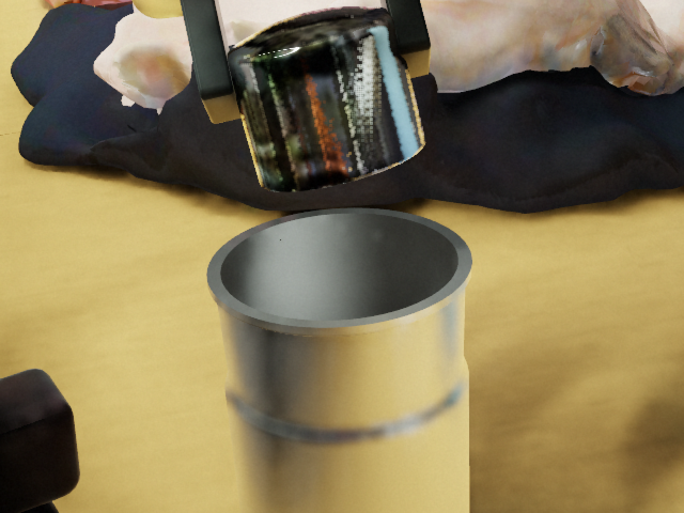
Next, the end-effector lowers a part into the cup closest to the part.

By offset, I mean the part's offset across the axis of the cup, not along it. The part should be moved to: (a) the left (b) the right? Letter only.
a
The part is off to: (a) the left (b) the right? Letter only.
b
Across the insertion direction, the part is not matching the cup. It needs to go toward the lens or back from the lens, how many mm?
Toward the lens, 11.6 mm.
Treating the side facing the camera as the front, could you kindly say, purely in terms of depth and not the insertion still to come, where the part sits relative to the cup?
Behind it
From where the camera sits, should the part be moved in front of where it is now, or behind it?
in front
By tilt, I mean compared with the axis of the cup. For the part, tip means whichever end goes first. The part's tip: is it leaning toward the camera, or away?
toward
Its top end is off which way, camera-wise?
Away from the camera.
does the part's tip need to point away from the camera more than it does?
yes
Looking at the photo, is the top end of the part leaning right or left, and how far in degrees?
Left, 11.3°
